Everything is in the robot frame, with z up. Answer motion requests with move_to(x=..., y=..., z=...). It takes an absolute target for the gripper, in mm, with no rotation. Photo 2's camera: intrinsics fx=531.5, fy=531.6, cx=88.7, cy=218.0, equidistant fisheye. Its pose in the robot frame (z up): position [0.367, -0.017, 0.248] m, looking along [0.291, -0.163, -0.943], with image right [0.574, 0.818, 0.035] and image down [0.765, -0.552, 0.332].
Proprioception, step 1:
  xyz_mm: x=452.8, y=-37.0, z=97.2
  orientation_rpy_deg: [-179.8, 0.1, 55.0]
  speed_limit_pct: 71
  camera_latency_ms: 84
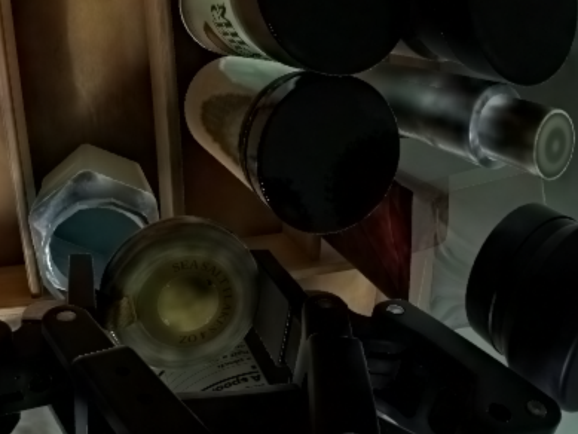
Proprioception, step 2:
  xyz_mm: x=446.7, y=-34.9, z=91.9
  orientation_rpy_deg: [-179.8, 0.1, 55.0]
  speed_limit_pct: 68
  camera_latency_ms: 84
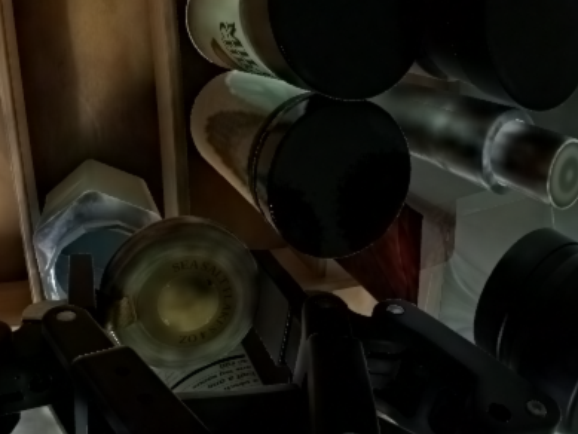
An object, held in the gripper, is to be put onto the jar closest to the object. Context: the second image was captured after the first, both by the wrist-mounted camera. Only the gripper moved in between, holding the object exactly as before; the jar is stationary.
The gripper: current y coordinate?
-34.9
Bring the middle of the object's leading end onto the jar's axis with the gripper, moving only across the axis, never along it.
move_to(x=439.8, y=-55.6, z=91.9)
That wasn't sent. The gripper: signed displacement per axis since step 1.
x=-6.1, y=2.1, z=-5.3
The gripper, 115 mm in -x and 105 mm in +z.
move_to(x=331.7, y=-34.9, z=196.9)
